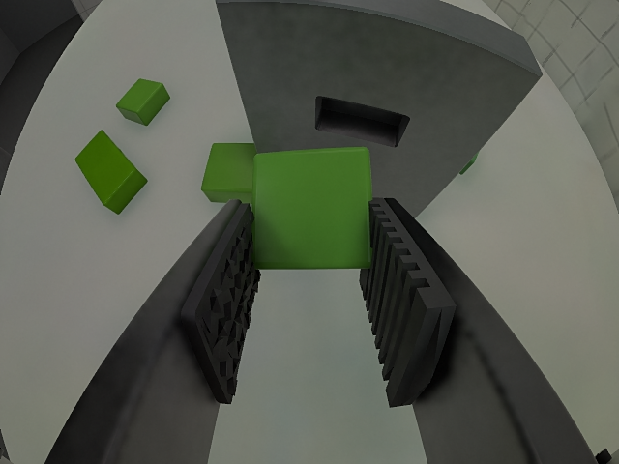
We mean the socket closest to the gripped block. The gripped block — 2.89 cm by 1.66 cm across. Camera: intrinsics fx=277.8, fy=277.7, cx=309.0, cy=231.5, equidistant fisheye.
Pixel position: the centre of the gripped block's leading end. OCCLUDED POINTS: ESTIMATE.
(313, 159)

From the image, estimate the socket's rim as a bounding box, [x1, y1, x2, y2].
[314, 95, 411, 148]

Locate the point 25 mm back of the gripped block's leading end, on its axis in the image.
(314, 253)

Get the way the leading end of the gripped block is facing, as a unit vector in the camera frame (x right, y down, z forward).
[-0.01, -0.99, 0.11]

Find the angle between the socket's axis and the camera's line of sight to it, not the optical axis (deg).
49°

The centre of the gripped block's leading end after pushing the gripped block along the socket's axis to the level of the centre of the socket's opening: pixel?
(329, 103)

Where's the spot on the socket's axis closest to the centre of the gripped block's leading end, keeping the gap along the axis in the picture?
(348, 178)

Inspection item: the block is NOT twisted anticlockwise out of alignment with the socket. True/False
False

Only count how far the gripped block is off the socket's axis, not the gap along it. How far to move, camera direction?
5 mm away from the camera.

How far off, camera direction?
5 mm too close to the camera.

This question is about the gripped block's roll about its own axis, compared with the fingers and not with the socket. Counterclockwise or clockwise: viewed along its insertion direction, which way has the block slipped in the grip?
It has slipped counterclockwise in the grip.

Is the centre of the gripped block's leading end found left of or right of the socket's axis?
left

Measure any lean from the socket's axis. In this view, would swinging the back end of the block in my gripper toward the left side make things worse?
No

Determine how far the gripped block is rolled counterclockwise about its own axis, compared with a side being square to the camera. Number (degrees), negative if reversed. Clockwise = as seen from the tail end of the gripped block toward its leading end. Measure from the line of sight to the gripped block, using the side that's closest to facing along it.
+7

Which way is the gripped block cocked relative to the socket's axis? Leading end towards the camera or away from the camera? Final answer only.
towards

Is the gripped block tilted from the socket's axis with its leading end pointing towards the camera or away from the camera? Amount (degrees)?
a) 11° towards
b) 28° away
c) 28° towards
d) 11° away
a
